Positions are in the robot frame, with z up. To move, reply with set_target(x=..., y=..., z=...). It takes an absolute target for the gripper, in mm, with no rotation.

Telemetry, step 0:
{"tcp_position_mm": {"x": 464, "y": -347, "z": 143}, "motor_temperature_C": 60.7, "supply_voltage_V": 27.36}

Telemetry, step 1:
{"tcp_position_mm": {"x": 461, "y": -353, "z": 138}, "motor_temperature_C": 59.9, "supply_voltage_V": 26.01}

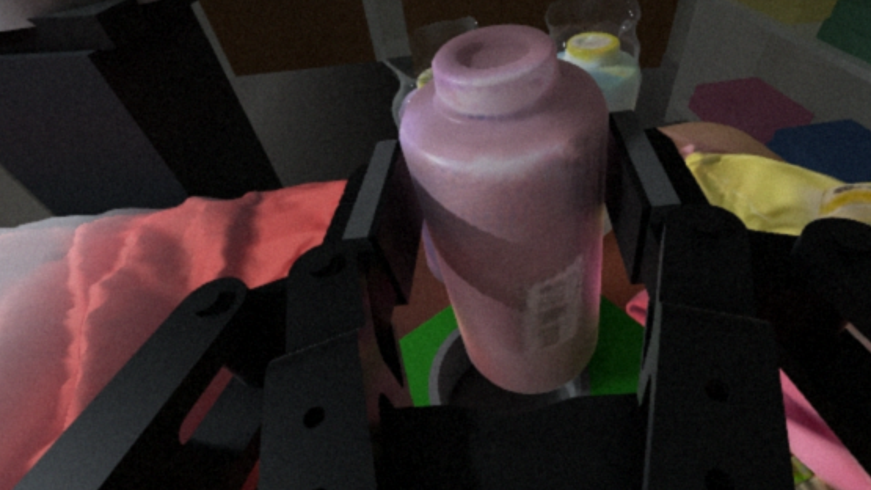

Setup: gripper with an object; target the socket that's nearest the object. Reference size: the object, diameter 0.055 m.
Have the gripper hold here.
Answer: set_target(x=461, y=-353, z=138)
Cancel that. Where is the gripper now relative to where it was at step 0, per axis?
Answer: {"x": -3, "y": -6, "z": -5}
